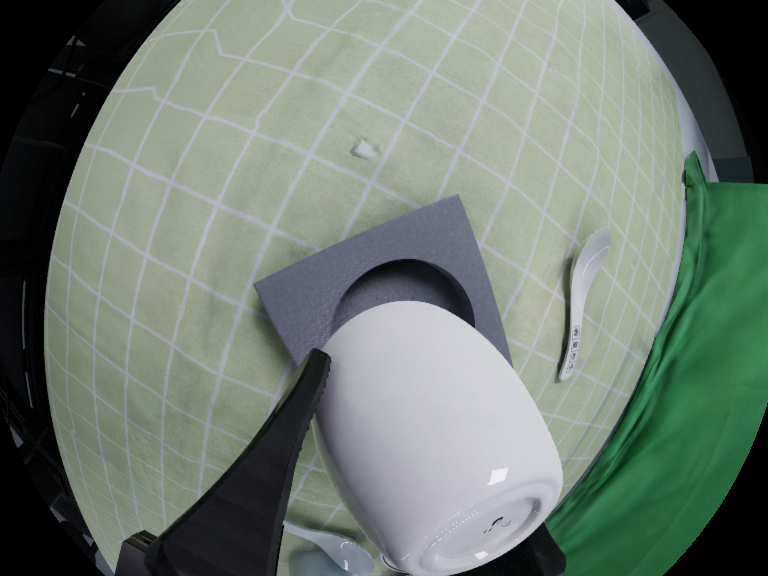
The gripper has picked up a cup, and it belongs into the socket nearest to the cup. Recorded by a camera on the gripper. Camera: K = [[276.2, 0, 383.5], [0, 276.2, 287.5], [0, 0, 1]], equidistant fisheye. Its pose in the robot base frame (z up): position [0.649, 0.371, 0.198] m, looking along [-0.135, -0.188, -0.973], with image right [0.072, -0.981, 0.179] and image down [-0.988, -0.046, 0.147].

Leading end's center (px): (401, 388)
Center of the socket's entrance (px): (408, 337)
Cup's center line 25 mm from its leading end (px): (421, 421)
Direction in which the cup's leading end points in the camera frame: [-0.21, -0.14, 0.97]
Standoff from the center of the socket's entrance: 25.5 mm
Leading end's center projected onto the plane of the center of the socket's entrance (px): (389, 364)
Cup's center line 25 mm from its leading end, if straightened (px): (418, 421)
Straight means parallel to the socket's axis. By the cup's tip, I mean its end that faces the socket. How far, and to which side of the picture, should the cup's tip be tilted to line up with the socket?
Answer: 2.0° to the right
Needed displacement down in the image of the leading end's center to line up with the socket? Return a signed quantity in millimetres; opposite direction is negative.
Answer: -14.4
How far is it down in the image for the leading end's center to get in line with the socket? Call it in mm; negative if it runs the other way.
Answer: -14.4
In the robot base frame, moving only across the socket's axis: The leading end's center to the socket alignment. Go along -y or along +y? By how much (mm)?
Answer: 8.1 mm -y
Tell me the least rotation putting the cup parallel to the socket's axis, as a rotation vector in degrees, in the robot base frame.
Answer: [-2, 0, 0]
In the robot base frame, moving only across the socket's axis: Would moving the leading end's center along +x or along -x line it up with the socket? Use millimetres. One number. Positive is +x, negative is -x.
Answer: +15.0
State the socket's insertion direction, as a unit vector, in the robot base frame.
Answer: [0.00, 0.00, -1.00]
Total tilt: 2.0°
